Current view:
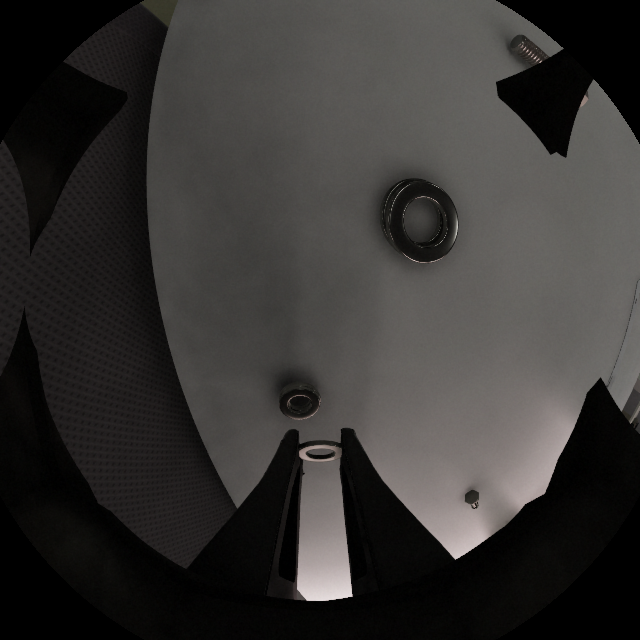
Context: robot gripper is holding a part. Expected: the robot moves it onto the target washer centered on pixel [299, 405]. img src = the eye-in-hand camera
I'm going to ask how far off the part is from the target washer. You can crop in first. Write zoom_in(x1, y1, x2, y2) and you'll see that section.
zoom_in(230, 370, 360, 500)
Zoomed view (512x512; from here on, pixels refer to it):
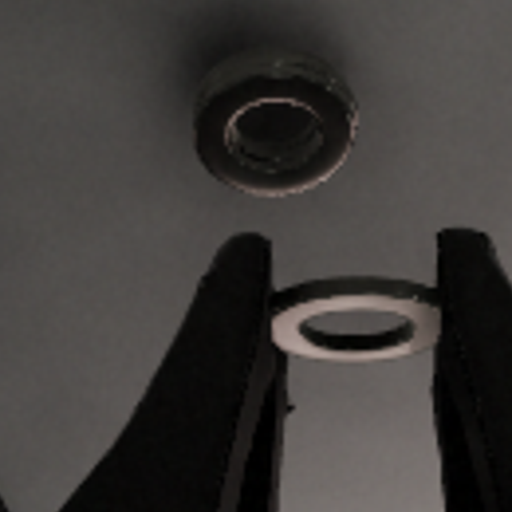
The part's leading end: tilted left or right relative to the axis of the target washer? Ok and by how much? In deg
7° right
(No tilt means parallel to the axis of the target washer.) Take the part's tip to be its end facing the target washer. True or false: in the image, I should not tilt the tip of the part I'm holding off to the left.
False
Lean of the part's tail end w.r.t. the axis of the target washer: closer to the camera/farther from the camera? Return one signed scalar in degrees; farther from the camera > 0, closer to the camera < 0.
17
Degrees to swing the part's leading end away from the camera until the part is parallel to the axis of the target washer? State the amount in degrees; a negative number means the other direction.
17
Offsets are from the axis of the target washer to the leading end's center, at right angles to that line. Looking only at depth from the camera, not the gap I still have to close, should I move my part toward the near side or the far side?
Toward the near side.
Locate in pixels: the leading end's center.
(355, 315)
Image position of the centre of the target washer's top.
(274, 139)
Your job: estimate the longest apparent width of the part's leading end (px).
196
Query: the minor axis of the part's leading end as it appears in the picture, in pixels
73
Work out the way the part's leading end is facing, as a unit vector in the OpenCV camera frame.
[-0.02, -0.61, 0.79]
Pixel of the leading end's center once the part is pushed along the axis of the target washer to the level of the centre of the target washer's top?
(326, 146)
